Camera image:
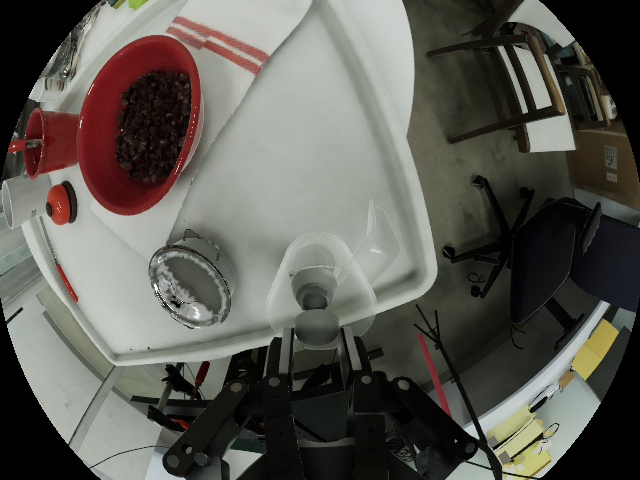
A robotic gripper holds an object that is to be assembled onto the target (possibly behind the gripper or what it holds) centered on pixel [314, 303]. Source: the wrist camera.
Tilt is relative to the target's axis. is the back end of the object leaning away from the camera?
yes
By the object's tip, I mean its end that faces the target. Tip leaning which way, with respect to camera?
Toward the camera.
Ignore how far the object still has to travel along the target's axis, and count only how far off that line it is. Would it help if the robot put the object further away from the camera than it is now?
Yes
